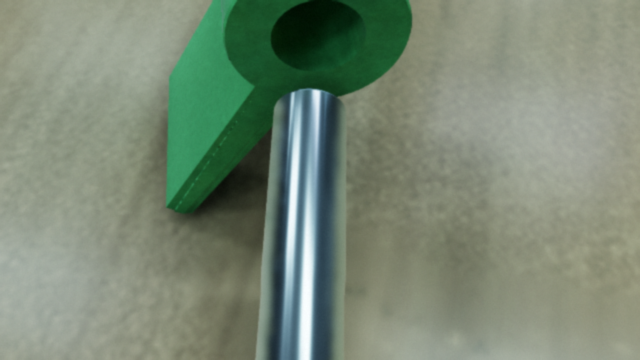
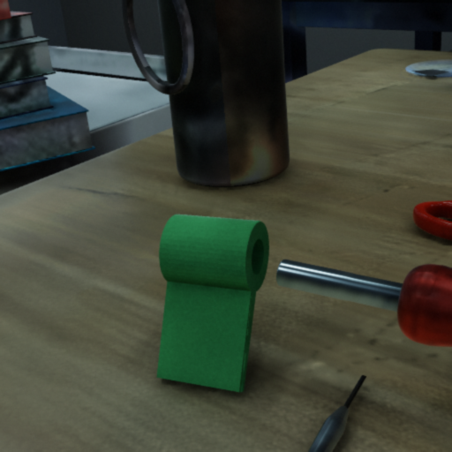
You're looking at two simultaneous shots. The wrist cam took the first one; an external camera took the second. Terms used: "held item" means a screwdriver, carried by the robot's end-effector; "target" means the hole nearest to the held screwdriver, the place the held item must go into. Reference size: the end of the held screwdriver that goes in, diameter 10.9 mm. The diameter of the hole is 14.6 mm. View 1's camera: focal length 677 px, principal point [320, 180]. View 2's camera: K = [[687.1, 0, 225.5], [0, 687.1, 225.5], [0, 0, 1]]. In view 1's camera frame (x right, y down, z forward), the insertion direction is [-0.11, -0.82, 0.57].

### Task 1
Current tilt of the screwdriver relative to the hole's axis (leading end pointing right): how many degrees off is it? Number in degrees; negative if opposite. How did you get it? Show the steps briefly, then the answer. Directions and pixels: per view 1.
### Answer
Leading end at [310, 110]
30 mm back along its center line: [303, 299]
If it were straight, that would be at [335, 294]
The difference has a component of 31.9 px left
At about 8.07 px/mm, that's 31.9 / 8.07 = 4.0 mm
Its back end leans asin(4.0 / 30) = 8° that way, so its leading end points right
Answer: 8
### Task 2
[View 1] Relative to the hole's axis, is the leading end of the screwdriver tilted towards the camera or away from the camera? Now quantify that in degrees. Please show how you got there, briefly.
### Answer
If it were straight, the screwdriver would be seen about 49° from end-on
It's seen about 51° from end-on
Its back end leans 51 - 49 = 2° away from the camera, so its leading end points towards the camera
Answer: Towards, 2°
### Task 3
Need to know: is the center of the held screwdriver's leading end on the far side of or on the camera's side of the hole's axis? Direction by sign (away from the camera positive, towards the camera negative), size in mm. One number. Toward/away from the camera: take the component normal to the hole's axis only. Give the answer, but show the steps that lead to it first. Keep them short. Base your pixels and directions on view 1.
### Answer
View 1: leading end at [310, 110], hole at [318, 37]
View 2: leading end at [281, 272], hole at [257, 256]
Let g be the gap along the axis, d the offset away from view 1's camera, and s the offset to the right in view 1
s ≈ -2.8 mm
In view 1 it looks 10.3 mm out along the axis: 0.69 g + 0.72 d + 0.01 s = 10.3
In view 2 it looks 5.2 mm across the axis (down is positive): 0.81 d - 0.58 s = 5.2
Solving: g = 10.4 mm, d = 4.4 mm
Answer: 4.4
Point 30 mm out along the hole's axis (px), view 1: [344, 202]
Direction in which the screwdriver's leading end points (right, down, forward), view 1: [0.02, -0.84, 0.54]
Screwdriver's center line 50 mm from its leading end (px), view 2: [407, 299]
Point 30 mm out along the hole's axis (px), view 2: [331, 264]
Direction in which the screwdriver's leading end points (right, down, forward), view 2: [-0.87, -0.16, 0.46]
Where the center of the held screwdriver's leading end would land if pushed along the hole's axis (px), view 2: [256, 269]
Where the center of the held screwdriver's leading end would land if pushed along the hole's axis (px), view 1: [303, 60]
